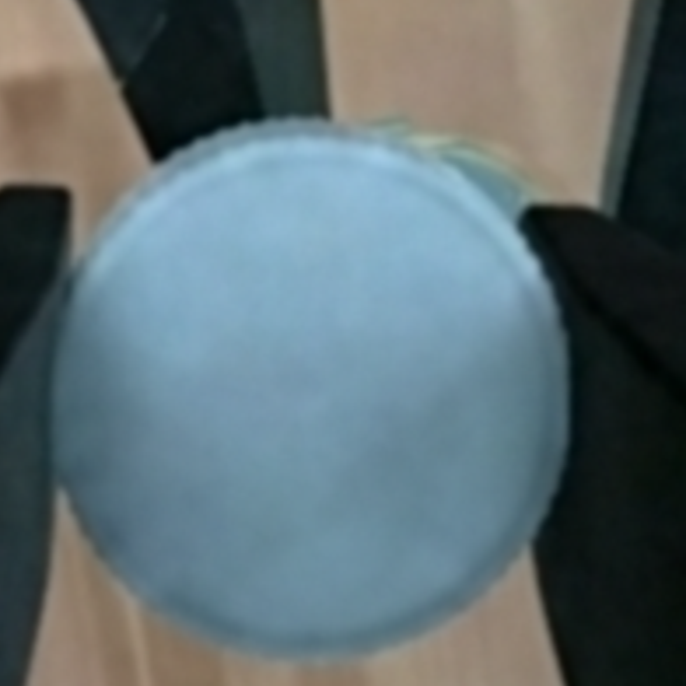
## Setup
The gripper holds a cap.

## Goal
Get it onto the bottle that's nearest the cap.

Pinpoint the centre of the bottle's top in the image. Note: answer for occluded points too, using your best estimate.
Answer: (408, 325)
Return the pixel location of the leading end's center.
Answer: (302, 367)
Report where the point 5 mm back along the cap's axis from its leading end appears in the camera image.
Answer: (309, 392)
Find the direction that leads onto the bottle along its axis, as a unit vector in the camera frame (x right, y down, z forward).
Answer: [0.18, 0.15, 0.97]
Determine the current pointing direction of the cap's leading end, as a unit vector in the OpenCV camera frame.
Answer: [-0.03, 0.01, 1.00]
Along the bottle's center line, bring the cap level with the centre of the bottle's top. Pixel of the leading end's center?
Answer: (335, 341)
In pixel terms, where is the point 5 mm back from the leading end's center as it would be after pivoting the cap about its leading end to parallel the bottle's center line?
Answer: (288, 377)
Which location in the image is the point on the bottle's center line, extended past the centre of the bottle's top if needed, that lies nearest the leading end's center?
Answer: (385, 349)
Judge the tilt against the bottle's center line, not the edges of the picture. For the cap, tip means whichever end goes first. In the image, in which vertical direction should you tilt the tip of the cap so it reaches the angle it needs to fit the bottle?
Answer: Down
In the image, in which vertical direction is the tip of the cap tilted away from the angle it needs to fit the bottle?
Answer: Up
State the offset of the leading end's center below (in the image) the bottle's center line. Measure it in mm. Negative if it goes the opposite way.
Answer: 1.0
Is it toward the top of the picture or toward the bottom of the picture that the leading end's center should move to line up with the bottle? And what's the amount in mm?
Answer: Up, 1.0 mm
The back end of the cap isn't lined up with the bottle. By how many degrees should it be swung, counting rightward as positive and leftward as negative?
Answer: -12°
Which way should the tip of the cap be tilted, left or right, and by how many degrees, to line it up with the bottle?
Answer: Right, 12 degrees
